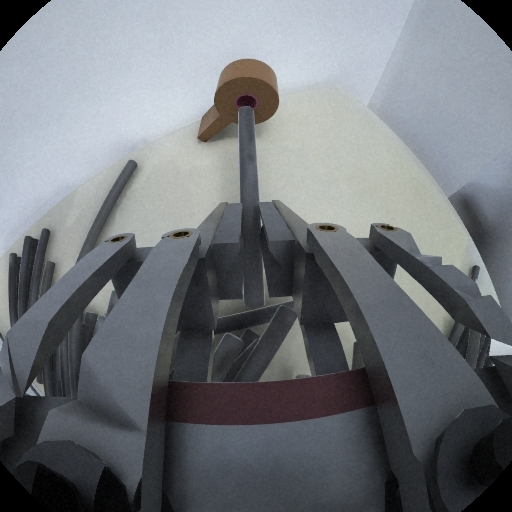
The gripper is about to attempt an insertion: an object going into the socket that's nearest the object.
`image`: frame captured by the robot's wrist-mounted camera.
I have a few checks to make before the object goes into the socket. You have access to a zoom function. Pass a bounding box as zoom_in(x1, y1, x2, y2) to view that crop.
zoom_in(190, 60, 290, 160)
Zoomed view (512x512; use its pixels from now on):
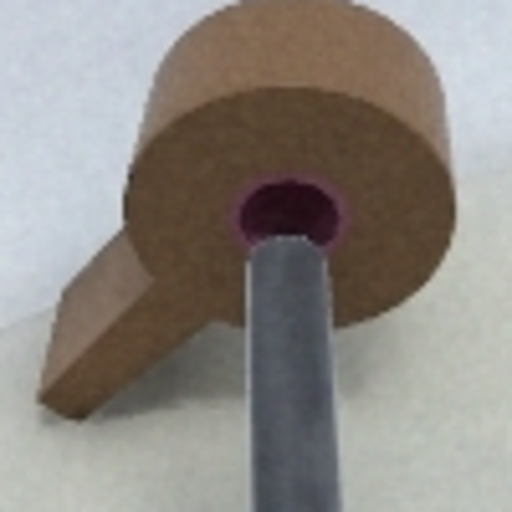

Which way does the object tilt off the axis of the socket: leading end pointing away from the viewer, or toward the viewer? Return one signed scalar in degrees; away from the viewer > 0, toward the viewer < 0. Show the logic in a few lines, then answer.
Leading end at (286, 257)
30 mm back along its center line: (292, 417)
If it were straight, that would be at (277, 400)
The difference has a component of 18.1 px away from the viewer
At about 5.45 px/mm, that's 18.1 / 5.45 = 3.3 mm
Its rear end leans asin(3.3 / 30) = 6° that way, so its leading end points toward the viewer
So: -6

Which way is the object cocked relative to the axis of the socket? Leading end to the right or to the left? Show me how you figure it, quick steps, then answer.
Leading end at (286, 257)
30 mm back along its center line: (292, 417)
If it were straight, that would be at (277, 400)
The difference has a component of 16.8 px to the right
At about 8.06 px/mm, that's 16.8 / 8.06 = 2.1 mm
Its rear end leans asin(2.1 / 30) = 4° that way, so its leading end points to the left
So: left

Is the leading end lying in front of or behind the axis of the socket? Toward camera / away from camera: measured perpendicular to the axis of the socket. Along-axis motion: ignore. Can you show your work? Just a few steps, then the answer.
Leading end at (286, 257), socket at (289, 219)
Gap along the axis ≈ 19.8 mm
Pushed straight in, it lands at (291, 182)
Its miss has a component of 37.2 px toward the viewer
Scale that way ≈ 5.01 px/mm
Offset = 37.2 / 5.01 = 7.4 mm
So: in front
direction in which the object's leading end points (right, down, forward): [-0.05, -0.99, 0.15]
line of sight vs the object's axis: 44°
